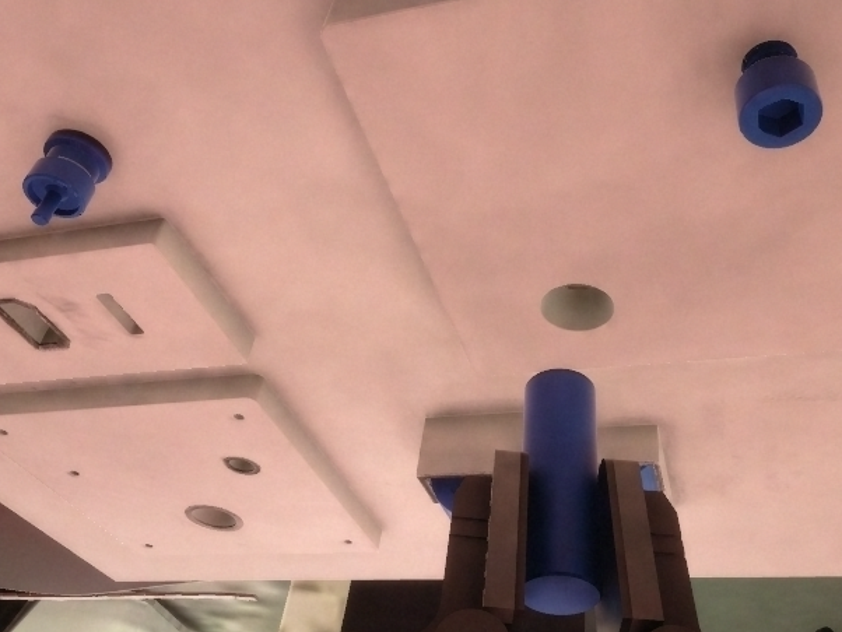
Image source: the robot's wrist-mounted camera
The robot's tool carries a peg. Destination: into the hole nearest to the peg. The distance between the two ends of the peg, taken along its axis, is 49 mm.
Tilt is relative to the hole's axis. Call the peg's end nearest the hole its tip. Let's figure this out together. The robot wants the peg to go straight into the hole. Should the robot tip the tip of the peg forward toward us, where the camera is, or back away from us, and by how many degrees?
Forward toward us, 6 degrees.
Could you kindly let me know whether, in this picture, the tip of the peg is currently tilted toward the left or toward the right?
The tip is tilted toward the left.
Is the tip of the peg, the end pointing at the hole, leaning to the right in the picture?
No
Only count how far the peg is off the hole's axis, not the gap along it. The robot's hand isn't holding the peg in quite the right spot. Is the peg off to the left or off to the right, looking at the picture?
It's off to the left.
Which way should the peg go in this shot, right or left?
It should go right.
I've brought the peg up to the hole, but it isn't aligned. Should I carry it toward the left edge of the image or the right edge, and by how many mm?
The right edge, 3.1 mm
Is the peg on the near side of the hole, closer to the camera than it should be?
No
